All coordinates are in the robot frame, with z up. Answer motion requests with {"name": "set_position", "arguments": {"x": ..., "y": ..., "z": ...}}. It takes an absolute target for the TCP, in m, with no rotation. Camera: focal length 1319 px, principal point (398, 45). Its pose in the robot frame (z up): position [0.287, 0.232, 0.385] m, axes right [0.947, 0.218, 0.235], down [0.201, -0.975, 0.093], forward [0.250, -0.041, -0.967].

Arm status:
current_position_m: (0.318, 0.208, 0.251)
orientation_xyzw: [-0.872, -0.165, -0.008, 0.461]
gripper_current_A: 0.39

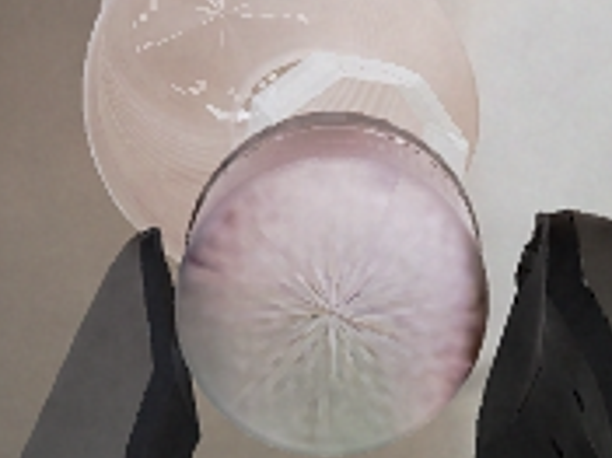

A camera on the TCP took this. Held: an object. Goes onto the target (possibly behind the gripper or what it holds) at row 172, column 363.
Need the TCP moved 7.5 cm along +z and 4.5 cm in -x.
{"name": "set_position", "arguments": {"x": 0.273, "y": 0.208, "z": 0.326}}
